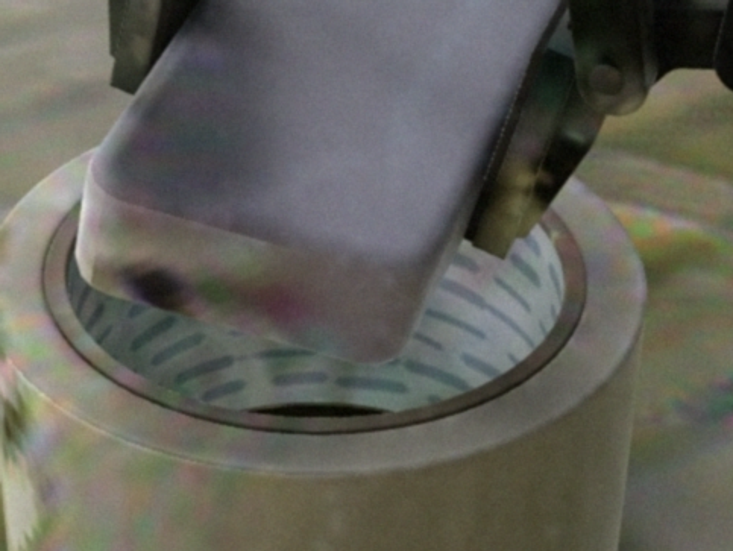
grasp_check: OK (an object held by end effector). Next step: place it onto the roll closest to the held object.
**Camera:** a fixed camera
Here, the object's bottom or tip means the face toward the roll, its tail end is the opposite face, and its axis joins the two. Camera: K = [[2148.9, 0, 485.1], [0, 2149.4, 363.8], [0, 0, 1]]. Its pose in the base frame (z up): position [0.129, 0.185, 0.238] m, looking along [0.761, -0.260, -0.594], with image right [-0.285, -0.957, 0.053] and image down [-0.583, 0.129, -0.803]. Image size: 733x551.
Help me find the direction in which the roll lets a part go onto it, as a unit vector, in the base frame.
[0.00, 0.00, -1.00]

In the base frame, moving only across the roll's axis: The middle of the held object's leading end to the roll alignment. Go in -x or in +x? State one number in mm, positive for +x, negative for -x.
+0.5

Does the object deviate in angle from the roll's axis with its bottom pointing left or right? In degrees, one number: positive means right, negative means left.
-9.5

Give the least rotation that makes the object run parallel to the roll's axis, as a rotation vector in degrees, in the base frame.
[-5, 19, 0]

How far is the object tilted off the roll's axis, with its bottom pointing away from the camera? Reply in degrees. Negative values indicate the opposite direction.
+17.4

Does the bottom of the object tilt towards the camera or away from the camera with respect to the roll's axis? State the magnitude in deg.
17.4° away
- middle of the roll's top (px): (318, 264)
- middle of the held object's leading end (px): (317, 179)
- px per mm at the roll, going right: 6.7
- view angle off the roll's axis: 56.0°
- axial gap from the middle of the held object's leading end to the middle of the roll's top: 15.3 mm
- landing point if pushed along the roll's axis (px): (316, 266)
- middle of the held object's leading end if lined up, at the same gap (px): (319, 177)
